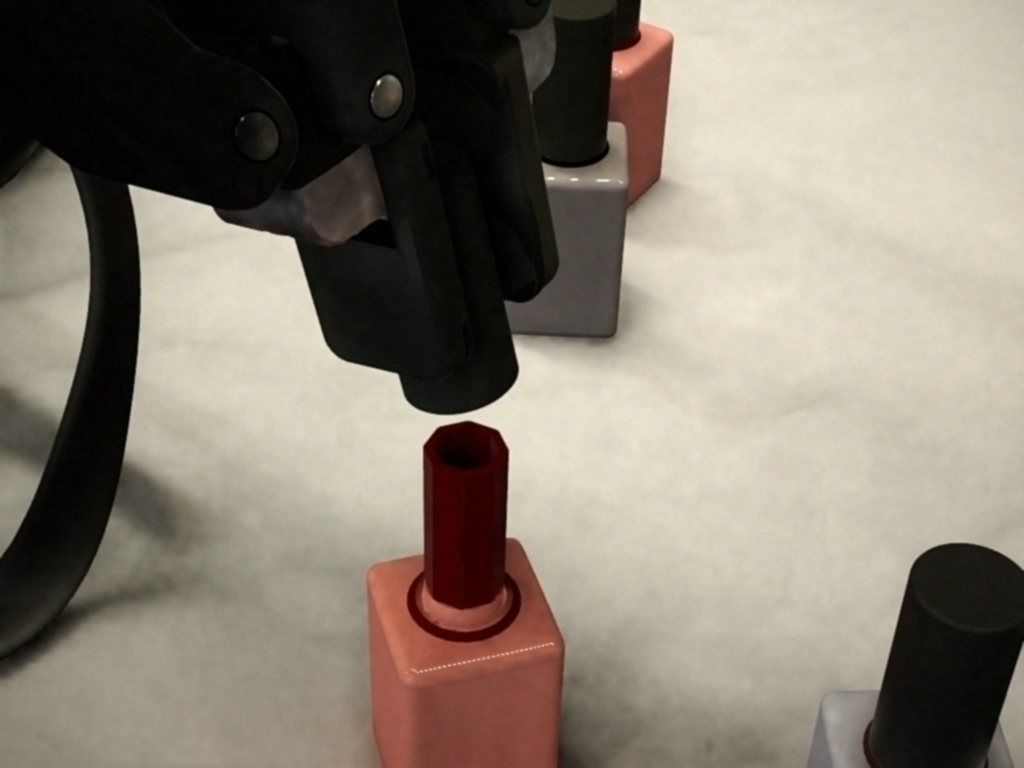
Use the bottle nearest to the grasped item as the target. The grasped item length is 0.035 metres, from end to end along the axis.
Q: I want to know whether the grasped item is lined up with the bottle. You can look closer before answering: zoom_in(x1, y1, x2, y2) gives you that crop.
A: zoom_in(360, 310, 600, 550)
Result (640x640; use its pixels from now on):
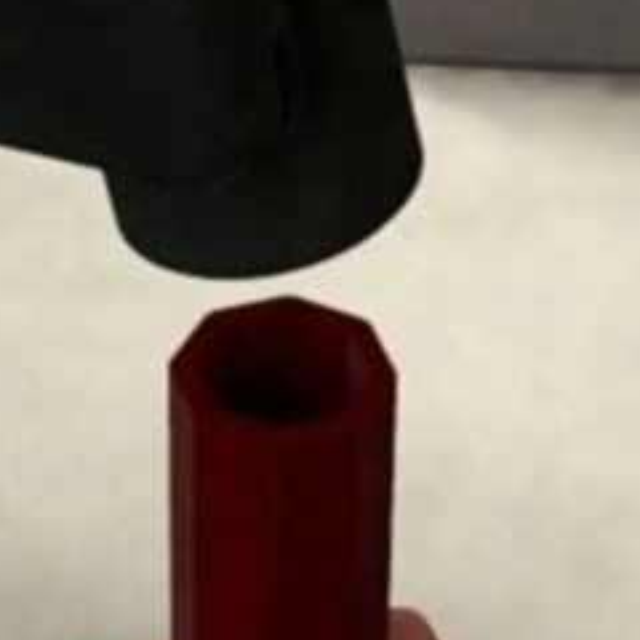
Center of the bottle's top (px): (282, 369)
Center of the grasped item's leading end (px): (270, 186)
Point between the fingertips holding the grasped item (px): (234, 7)
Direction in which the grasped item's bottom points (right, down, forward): [0.19, 0.80, 0.58]
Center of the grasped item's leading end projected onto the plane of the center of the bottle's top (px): (267, 385)
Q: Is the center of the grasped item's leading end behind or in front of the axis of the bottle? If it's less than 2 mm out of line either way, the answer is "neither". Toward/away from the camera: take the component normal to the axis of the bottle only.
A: neither
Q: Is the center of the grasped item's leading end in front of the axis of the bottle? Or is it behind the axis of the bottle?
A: In front
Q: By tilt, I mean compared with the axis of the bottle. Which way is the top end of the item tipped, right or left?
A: It's tipped left.
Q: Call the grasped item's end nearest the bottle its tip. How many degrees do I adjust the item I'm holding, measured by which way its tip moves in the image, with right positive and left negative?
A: -12°
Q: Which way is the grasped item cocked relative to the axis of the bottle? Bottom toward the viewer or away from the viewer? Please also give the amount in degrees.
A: 4° toward
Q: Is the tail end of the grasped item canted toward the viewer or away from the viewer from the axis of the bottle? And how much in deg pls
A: 4° away
